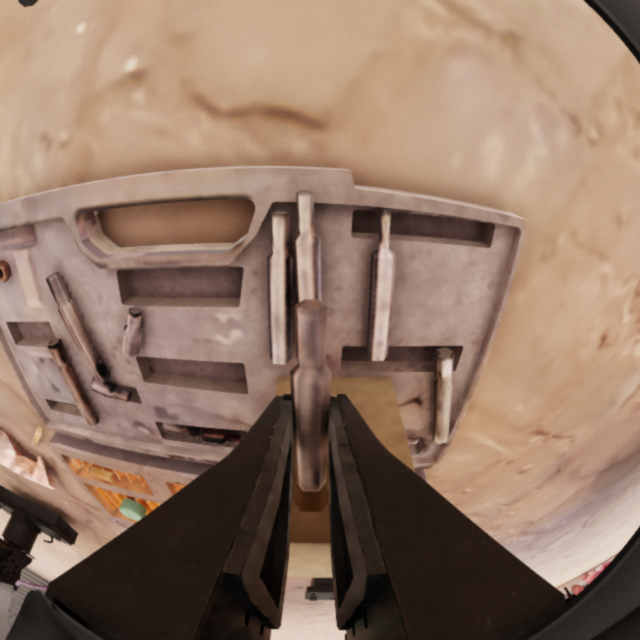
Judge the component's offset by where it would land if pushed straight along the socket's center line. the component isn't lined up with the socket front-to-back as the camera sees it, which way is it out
back, away from the camera

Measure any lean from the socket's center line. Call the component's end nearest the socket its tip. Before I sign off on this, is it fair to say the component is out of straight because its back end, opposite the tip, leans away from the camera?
Yes

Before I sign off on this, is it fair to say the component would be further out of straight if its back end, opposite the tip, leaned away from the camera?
Yes
